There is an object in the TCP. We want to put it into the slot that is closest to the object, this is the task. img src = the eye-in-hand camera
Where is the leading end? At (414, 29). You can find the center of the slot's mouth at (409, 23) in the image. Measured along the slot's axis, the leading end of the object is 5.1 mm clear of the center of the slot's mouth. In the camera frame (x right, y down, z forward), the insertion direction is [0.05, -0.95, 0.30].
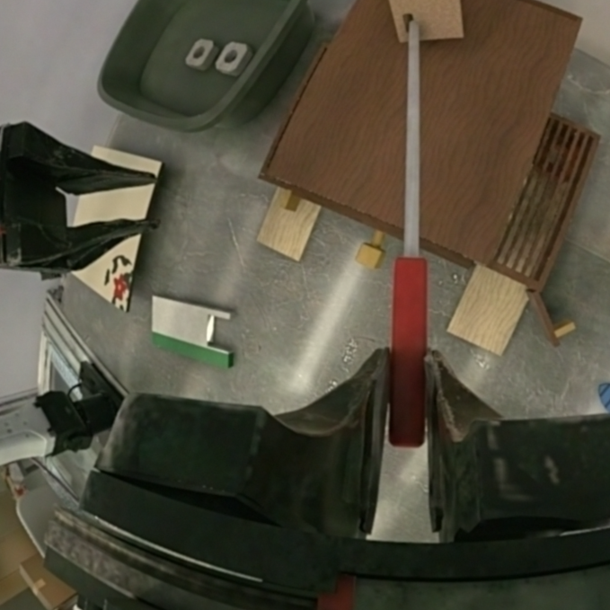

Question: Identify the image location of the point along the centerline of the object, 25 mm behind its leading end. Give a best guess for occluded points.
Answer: (414, 51)
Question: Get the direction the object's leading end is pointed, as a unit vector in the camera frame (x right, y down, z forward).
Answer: [0.03, -0.96, 0.27]
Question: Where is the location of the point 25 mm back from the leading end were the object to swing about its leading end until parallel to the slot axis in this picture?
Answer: (412, 50)
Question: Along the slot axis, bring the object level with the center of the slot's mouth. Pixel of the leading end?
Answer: (414, 25)
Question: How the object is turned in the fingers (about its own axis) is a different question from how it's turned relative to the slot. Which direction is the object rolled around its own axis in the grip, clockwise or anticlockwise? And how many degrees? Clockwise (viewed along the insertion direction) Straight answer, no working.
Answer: 2° clockwise
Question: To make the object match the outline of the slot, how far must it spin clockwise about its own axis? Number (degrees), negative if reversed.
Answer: -9
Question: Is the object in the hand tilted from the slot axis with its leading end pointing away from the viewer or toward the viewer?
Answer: toward
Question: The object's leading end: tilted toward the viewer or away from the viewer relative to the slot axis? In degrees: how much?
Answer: 2° toward
